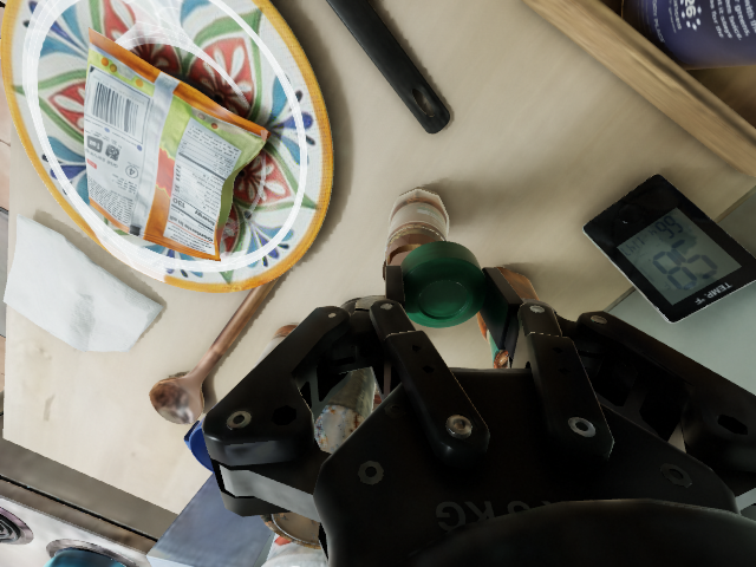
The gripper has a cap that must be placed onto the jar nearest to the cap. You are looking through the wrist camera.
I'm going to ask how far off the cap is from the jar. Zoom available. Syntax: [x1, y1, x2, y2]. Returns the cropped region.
[380, 180, 550, 350]
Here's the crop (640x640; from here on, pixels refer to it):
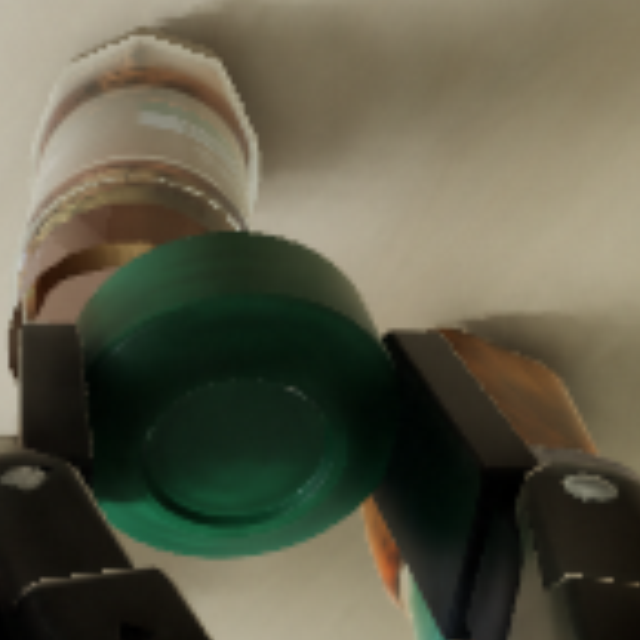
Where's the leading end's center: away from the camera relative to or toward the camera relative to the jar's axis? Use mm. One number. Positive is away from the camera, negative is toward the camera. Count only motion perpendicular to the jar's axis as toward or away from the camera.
-8.3
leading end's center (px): [218, 362]
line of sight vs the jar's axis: 27°
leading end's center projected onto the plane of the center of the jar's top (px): [215, 305]
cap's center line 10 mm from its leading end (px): [227, 409]
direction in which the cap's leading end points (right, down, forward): [0.02, -0.60, 0.80]
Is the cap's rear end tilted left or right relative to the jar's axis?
right
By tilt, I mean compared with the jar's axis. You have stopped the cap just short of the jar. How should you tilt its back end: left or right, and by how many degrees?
Left, 6°
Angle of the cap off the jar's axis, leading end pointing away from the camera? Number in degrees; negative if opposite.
-8
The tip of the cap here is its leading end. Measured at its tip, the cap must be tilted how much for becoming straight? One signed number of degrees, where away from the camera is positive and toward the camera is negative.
+8°
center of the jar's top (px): [124, 355]
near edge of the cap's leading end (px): [227, 229]
